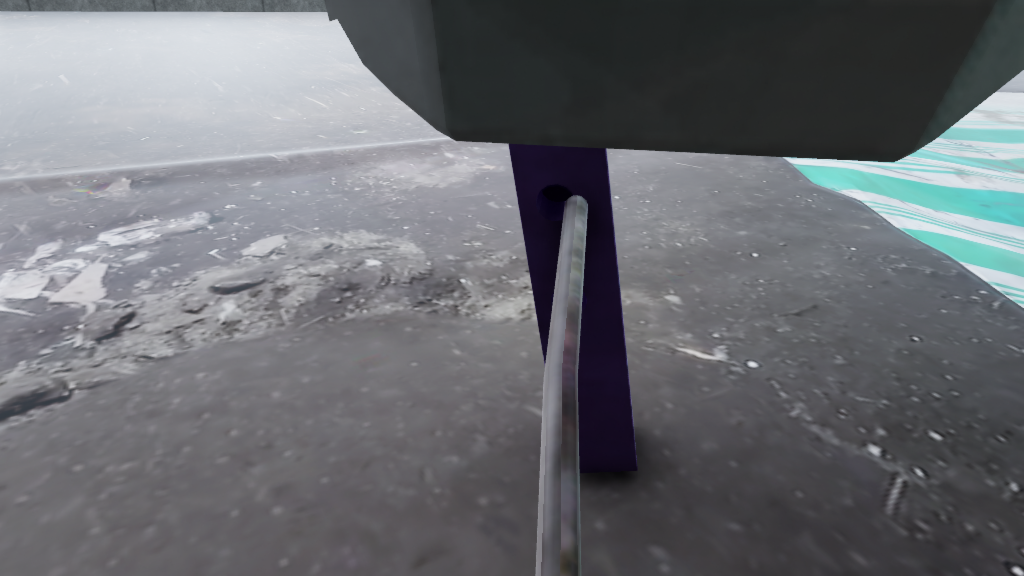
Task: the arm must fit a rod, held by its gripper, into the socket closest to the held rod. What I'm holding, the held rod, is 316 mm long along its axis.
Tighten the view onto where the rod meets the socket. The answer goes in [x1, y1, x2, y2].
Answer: [510, 140, 660, 290]
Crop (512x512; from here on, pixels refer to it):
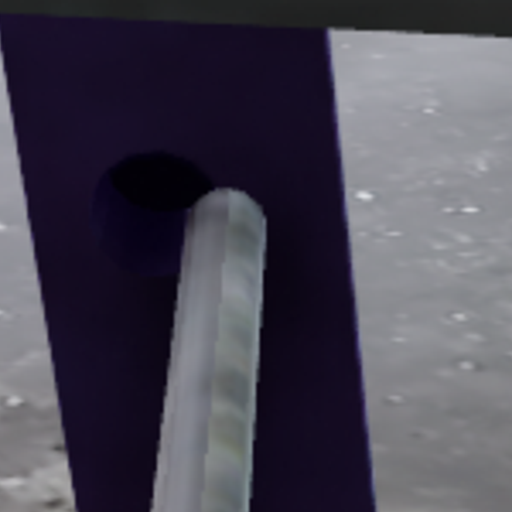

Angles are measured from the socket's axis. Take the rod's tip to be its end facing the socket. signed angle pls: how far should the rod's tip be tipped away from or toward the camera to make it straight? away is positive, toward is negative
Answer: +11.3°

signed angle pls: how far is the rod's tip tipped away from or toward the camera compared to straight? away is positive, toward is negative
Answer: -11.3°

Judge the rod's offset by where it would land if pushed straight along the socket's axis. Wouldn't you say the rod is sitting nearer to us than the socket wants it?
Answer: Yes

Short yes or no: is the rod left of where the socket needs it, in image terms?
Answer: No

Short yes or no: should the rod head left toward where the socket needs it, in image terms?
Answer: Yes

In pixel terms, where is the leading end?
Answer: (226, 213)

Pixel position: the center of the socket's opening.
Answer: (154, 215)

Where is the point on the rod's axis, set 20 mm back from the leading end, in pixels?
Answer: (219, 328)

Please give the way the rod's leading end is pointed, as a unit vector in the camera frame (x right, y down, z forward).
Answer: [0.11, -0.61, 0.79]

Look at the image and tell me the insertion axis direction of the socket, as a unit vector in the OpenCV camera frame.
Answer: [0.12, -0.44, 0.89]

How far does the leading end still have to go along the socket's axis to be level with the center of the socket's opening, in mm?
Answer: 0.4 mm

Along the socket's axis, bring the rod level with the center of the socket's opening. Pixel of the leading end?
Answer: (226, 212)

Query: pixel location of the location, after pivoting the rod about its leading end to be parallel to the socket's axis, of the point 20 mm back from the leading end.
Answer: (220, 287)
